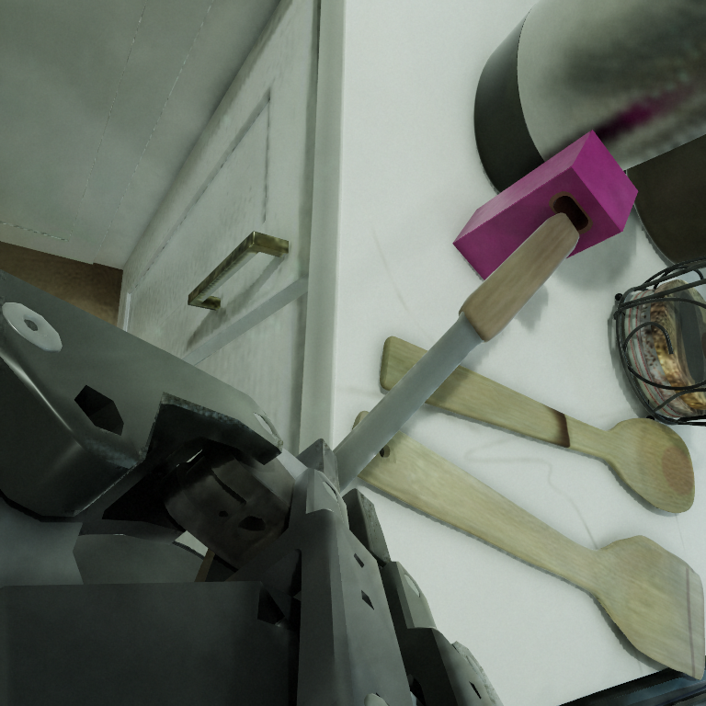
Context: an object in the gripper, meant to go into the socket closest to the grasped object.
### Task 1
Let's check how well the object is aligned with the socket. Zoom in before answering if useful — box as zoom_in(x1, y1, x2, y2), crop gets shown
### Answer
zoom_in(480, 190, 630, 340)
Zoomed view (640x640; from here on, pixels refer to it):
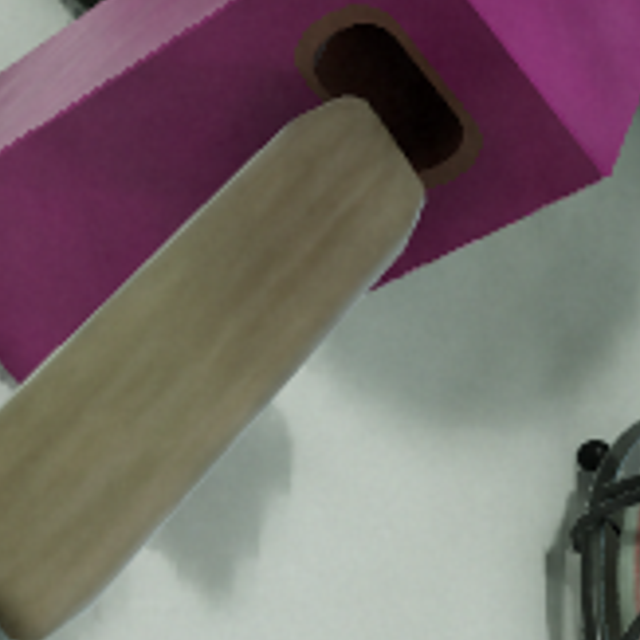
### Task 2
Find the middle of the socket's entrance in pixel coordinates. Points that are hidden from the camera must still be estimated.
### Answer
[387, 99]
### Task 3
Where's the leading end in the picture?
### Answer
[375, 154]
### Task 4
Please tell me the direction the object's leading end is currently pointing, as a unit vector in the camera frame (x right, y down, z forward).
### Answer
[0.63, -0.55, 0.55]
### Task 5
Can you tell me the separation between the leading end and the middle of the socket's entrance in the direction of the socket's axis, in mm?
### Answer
5.7
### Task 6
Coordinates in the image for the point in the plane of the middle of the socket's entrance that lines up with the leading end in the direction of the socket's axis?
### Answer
[388, 128]
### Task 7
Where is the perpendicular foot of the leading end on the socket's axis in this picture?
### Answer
[374, 124]
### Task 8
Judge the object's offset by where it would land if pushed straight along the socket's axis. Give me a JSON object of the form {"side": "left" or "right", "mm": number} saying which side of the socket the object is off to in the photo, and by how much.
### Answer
{"side": "right", "mm": 1.6}
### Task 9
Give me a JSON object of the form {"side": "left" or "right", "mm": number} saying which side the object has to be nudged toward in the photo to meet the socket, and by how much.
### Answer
{"side": "left", "mm": 1.6}
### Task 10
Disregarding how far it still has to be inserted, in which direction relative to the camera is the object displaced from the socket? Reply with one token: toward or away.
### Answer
away
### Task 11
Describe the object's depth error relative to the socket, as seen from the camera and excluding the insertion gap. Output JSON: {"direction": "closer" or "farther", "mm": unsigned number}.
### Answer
{"direction": "farther", "mm": 3.5}
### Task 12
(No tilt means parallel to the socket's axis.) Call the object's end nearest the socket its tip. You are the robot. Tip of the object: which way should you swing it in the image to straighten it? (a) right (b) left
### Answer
b
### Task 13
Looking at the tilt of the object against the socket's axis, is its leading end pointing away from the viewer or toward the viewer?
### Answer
Away
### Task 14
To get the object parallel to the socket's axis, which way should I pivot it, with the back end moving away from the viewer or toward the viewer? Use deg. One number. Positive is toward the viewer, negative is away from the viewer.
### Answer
-3.6
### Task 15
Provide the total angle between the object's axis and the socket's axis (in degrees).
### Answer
10.0
